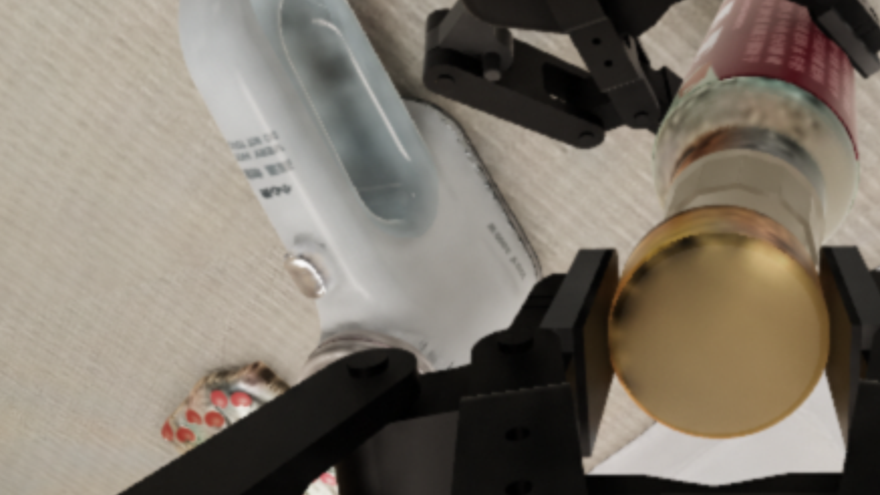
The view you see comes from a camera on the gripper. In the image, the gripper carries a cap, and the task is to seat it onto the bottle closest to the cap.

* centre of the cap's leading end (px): [719, 301]
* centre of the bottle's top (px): [736, 254]
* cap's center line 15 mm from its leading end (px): [718, 333]
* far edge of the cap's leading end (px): [703, 392]
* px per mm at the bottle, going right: 4.6
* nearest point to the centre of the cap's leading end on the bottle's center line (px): [728, 294]
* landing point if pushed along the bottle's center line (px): [728, 261]
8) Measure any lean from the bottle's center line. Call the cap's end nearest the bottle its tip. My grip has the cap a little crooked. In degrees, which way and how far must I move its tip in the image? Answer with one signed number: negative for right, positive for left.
-4°
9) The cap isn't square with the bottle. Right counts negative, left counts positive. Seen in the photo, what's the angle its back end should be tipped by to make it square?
4°
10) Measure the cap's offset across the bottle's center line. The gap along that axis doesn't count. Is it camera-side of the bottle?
No.
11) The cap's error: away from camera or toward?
Away from the camera.
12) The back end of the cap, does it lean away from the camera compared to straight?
No
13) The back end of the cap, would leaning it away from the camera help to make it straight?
Yes
